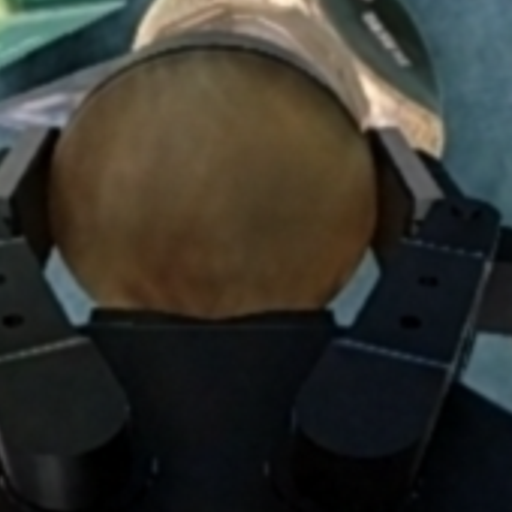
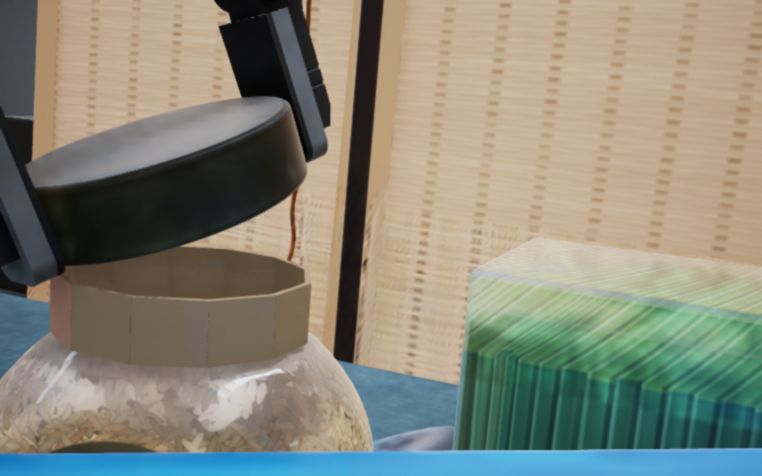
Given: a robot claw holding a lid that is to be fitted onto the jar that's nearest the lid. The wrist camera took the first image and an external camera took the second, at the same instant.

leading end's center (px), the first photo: (212, 179)
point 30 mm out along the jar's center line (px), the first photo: (184, 165)
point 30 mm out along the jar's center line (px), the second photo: (192, 139)
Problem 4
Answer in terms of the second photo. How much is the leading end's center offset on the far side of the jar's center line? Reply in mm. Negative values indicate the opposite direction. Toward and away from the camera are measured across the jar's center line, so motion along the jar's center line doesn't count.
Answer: 7.0
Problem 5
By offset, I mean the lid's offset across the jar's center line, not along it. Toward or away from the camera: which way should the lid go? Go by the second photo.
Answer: Toward the camera
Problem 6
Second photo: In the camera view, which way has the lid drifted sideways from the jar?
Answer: To the left
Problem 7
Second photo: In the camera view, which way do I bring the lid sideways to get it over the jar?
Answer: To the right
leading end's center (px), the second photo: (174, 207)
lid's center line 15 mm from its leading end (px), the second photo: (154, 147)
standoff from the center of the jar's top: 13.2 mm
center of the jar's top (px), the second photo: (186, 269)
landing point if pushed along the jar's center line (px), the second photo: (171, 262)
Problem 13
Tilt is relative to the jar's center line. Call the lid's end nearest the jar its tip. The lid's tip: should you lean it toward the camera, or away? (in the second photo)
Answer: toward
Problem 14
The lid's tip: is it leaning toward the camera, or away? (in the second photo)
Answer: away
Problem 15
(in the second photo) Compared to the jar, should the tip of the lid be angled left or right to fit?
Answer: Left.
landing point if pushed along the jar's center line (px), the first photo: (232, 163)
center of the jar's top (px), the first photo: (234, 130)
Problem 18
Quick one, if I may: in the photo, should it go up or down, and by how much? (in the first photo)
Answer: Up, 7.8 mm
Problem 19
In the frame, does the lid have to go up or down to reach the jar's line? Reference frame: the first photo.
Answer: It has to go up in the frame.
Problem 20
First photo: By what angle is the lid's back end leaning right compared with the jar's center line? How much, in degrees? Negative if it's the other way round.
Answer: 20
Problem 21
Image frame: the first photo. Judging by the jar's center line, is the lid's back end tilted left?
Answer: no
